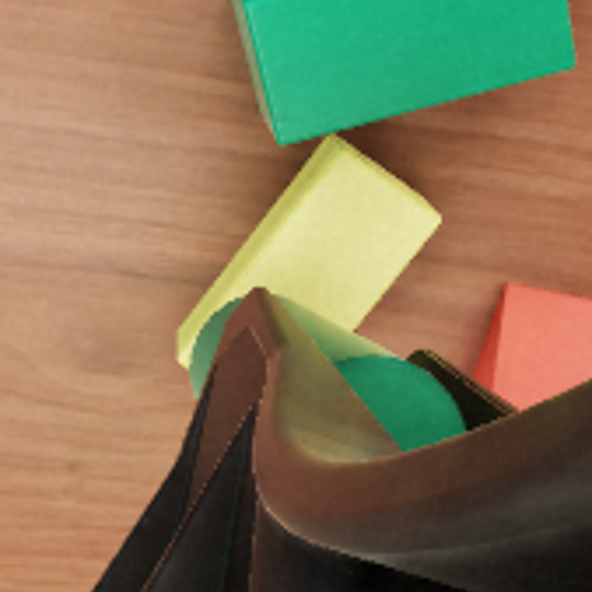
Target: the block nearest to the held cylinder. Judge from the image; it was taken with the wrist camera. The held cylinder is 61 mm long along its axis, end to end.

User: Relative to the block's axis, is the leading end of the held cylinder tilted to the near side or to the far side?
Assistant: Far side
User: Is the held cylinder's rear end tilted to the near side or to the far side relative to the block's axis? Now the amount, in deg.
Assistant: Near side, 13.2°
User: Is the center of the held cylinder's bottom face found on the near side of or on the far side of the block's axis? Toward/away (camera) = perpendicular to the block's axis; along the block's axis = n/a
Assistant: Far side
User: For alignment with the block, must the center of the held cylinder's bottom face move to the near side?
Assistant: Yes
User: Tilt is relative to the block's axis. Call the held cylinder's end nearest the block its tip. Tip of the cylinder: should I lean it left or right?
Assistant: Right.
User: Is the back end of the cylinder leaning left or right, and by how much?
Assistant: Right, 12.4°
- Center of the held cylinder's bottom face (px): [258, 364]
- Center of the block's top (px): [309, 292]
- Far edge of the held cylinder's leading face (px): [281, 430]
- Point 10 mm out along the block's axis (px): [318, 313]
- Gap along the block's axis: 9.4 mm
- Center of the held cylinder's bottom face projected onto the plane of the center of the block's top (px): [254, 341]
